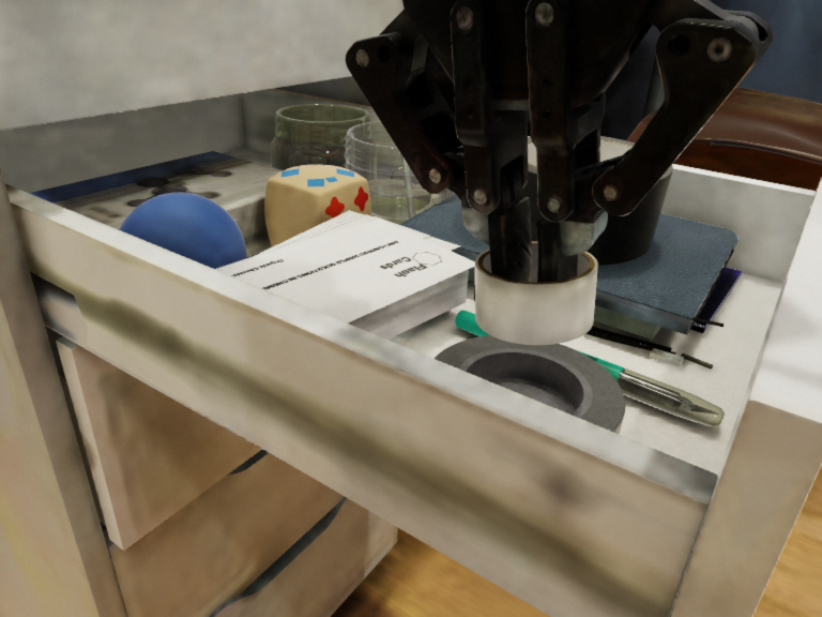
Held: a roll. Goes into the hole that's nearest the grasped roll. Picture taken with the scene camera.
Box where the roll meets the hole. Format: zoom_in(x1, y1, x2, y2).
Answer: zoom_in(380, 250, 620, 490)
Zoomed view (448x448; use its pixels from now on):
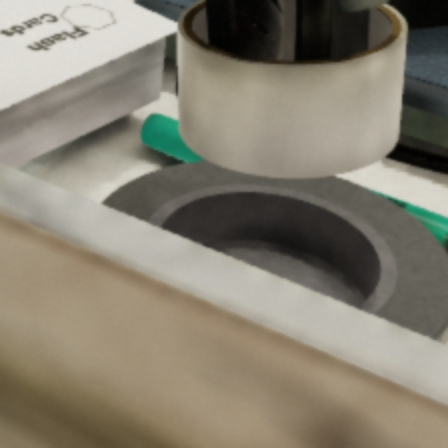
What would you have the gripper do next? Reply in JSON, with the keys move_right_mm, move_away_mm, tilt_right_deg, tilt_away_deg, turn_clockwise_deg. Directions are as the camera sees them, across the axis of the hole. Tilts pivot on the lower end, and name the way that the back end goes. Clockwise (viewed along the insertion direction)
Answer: {"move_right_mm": -0.1, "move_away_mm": -0.7, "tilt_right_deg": 6, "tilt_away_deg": -2, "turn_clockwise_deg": 0}
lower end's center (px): (286, 126)
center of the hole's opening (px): (267, 251)
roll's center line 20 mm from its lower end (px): (289, 36)
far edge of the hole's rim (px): (276, 194)
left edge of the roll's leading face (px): (179, 120)
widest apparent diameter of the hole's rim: 226 px
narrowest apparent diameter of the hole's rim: 125 px
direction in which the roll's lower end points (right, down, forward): [0.05, 0.90, 0.43]
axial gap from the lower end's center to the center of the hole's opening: 31.1 mm
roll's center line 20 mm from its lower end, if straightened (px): (299, 38)
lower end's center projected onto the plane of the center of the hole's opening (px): (268, 249)
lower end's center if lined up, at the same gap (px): (285, 127)
